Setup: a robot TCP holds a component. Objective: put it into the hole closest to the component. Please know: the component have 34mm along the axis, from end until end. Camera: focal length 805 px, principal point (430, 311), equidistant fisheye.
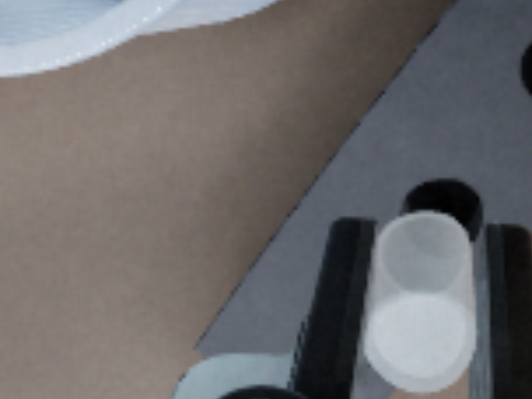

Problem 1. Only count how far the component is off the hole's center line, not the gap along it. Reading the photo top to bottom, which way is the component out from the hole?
Toward the top

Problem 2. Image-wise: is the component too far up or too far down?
Too far up
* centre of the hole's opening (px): (442, 218)
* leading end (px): (423, 256)
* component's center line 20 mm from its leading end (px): (421, 300)
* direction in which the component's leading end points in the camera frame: [0.01, -0.38, 0.93]

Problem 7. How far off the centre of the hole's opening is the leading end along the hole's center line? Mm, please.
Can't tell exactly from this far: roughly 27 to 45 mm. A closer look would settle it.
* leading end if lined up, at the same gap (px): (438, 280)
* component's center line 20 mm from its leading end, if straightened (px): (418, 299)
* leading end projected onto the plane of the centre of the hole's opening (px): (430, 199)
